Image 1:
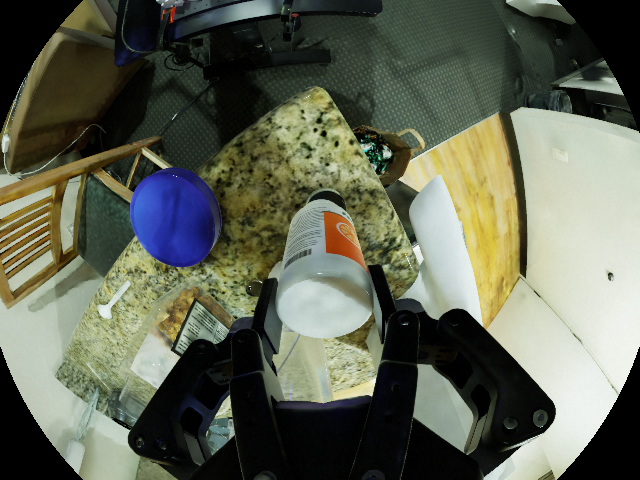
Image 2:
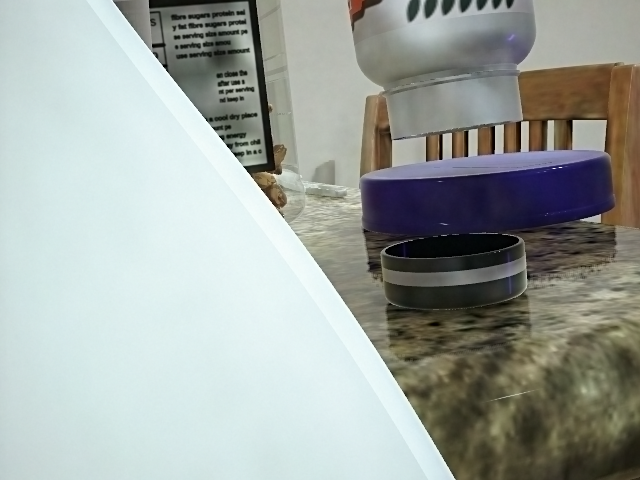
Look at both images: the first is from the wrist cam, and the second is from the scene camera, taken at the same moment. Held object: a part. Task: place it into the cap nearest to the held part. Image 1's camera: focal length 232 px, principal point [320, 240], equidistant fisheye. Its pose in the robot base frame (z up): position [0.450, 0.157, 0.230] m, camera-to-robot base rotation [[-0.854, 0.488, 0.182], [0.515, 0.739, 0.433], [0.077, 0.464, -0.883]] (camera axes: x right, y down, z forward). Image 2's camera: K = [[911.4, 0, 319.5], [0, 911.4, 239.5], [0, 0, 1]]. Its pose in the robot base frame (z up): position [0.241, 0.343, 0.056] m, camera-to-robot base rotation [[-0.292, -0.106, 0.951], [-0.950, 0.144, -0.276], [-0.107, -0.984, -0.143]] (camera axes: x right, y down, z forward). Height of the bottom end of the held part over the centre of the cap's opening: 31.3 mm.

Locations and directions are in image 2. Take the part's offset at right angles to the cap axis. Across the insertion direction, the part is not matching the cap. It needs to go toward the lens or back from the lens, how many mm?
Toward the lens, 7.3 mm.

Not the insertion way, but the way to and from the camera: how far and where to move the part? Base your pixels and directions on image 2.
7.3 mm closer to the camera

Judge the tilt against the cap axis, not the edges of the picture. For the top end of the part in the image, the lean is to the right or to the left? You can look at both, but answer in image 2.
left

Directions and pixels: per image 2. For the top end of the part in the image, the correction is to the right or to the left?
right

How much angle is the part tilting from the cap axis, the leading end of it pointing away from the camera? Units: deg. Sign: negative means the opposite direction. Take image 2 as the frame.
-4
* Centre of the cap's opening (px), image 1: [326, 210]
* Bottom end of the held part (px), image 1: [321, 219]
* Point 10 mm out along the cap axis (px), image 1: [327, 213]
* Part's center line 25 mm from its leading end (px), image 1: [321, 233]
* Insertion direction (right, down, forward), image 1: [-0.08, -0.46, 0.88]
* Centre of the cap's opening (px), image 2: [451, 245]
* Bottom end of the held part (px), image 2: [456, 130]
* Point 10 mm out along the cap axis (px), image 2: [448, 209]
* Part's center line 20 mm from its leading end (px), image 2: [447, 59]
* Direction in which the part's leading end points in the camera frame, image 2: [0.15, 0.99, 0.07]
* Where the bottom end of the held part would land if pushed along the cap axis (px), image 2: [466, 239]
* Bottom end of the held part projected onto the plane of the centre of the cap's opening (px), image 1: [318, 207]

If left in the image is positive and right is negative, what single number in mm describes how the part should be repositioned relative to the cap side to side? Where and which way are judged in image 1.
-6.7 mm

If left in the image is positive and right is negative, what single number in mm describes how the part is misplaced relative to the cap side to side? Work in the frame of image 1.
+6.7 mm
